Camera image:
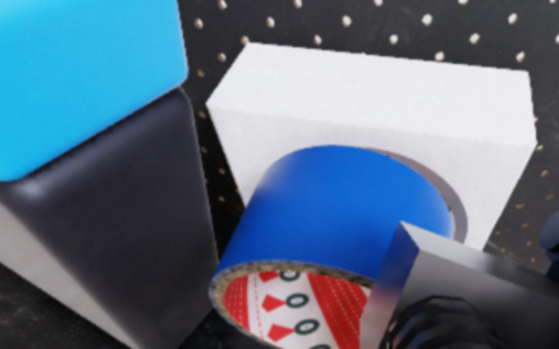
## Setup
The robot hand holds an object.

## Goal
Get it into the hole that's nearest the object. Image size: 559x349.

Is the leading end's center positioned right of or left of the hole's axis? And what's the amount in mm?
left, 7.1 mm

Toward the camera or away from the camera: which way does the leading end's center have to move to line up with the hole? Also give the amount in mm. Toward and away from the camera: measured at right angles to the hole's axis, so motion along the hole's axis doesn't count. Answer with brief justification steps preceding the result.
Leading end at (351, 227), hole at (367, 227)
Gap along the axis ≈ 17.3 mm
Pushed straight in, it lands at (358, 197)
Its miss has a component of 26.6 px toward the camera
Scale that way ≈ 1.39 px/mm
Offset = 26.6 / 1.39 = 19.1 mm
=> away, 19.1 mm

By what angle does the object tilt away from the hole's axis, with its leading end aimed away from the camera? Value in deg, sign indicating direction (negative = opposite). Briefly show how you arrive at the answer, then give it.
If it were straight, the object would be seen about 52° from end-on
It's seen about 51° from end-on
Its rear end leans 52 - 51 = 1° toward the camera, so its leading end points away from the camera
=> +1
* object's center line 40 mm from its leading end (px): (330, 309)
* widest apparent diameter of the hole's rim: 172 px
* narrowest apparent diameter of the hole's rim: 111 px
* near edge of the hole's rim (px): (384, 162)
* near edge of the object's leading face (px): (367, 148)
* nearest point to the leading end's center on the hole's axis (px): (360, 255)
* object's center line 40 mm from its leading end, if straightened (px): (330, 310)
